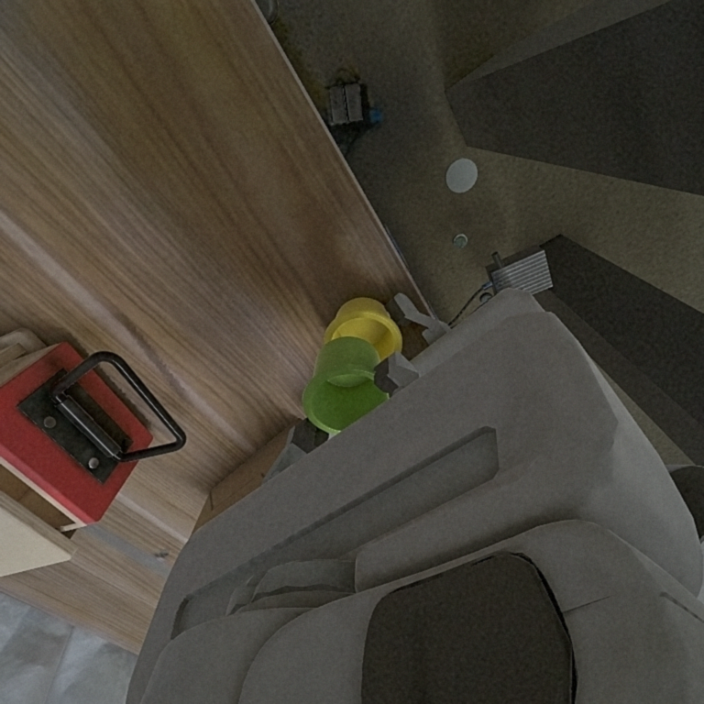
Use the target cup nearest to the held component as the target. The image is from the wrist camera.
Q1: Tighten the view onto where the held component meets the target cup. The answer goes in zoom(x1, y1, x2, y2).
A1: zoom(250, 270, 430, 450)
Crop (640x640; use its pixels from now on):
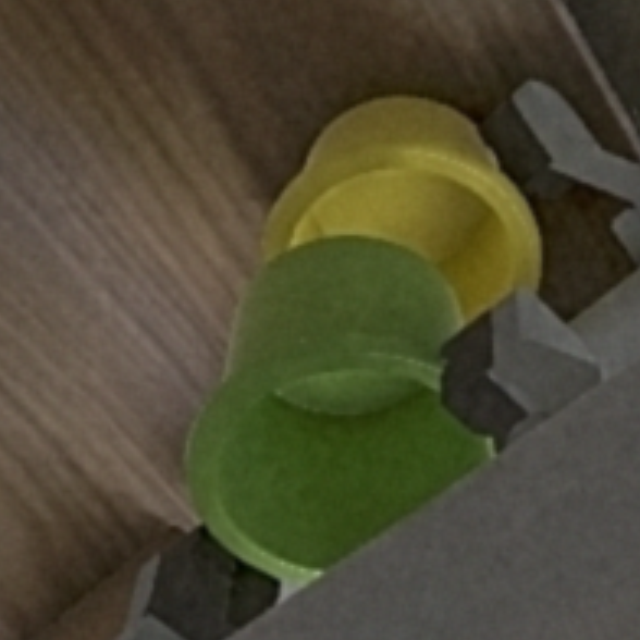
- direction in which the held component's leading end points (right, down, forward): [-0.03, -0.58, 0.81]
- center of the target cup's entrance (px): (400, 271)
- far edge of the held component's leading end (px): (345, 415)
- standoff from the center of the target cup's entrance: 29 mm
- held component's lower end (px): (347, 328)

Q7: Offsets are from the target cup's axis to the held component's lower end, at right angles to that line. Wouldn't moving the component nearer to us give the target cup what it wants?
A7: No

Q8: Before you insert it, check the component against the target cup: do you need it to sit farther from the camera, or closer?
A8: Farther
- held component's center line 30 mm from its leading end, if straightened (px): (340, 436)
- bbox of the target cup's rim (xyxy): [287, 169, 515, 363]

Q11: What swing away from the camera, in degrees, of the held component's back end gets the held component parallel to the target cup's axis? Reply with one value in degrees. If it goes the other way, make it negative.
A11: -3

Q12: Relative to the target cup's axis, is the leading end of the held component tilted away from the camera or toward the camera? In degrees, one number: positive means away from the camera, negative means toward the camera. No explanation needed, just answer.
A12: -3
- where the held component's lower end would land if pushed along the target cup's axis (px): (353, 245)
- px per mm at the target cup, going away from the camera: 4.4

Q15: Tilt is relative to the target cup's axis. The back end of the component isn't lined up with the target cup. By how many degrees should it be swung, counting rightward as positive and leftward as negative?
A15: -3°
